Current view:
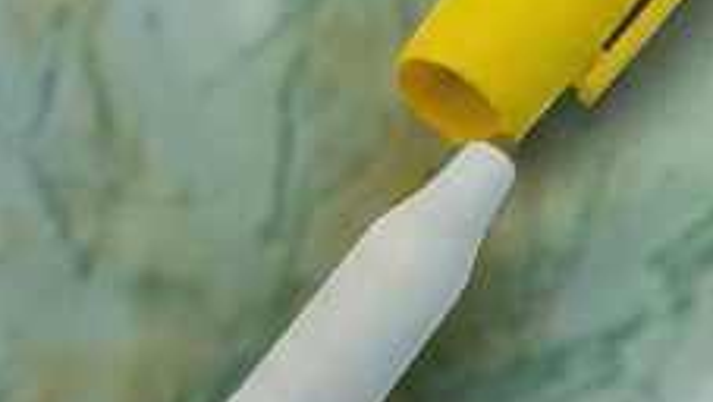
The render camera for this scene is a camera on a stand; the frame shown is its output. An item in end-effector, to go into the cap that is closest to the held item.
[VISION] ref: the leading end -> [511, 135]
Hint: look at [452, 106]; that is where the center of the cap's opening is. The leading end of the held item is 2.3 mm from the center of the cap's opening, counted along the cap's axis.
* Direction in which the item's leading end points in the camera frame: [0.56, -0.72, 0.41]
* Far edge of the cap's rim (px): [435, 128]
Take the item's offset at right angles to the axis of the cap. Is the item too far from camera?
No
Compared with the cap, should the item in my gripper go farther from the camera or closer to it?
It should go farther from the camera.
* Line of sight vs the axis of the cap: 63°
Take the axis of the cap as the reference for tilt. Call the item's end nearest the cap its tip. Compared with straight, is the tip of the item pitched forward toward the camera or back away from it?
The tip is pitched forward toward the camera.
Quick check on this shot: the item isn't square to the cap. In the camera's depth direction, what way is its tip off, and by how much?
Toward the camera, 3°
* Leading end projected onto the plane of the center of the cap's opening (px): [529, 113]
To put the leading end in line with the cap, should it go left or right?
Left
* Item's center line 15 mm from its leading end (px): [396, 285]
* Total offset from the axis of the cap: 8.3 mm
